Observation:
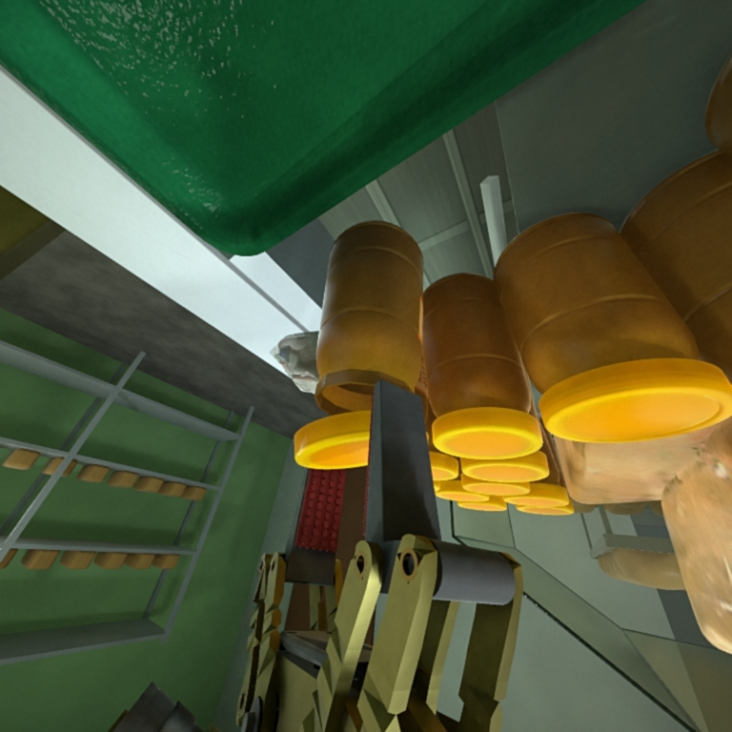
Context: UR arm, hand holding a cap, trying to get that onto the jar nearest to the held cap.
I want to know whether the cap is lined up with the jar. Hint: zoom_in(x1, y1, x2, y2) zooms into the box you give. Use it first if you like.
zoom_in(260, 310, 480, 530)
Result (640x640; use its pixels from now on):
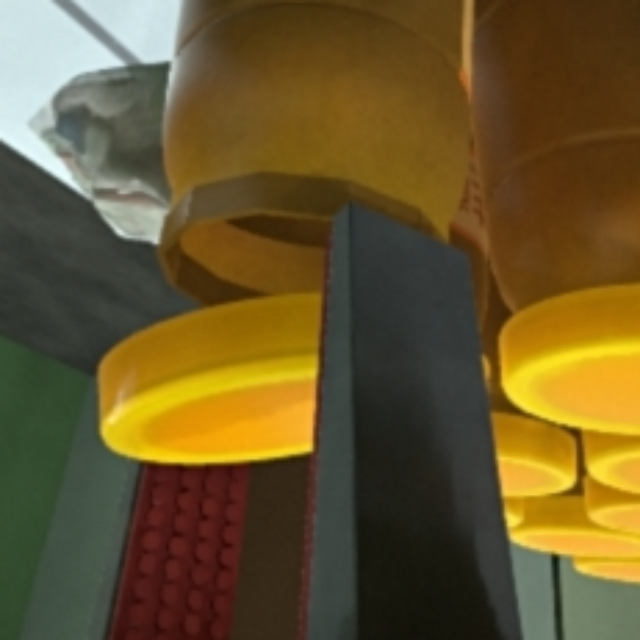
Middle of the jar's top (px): (302, 283)
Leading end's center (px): (271, 360)
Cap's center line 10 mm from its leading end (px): (278, 417)
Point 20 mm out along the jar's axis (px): (287, 394)
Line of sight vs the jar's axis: 66 degrees
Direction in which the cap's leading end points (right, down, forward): [-0.14, -0.84, 0.52]
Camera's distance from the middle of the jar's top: 14.0 cm
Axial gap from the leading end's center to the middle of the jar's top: 12.7 mm
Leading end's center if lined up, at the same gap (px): (292, 351)
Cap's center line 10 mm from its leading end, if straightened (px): (263, 417)
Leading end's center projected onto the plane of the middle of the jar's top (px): (281, 293)

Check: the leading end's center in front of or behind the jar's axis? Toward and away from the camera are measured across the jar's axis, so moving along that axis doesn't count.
Behind

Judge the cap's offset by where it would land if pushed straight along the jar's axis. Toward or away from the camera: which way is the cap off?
Away from the camera

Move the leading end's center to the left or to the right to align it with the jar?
Right

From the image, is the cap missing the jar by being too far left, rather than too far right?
Yes
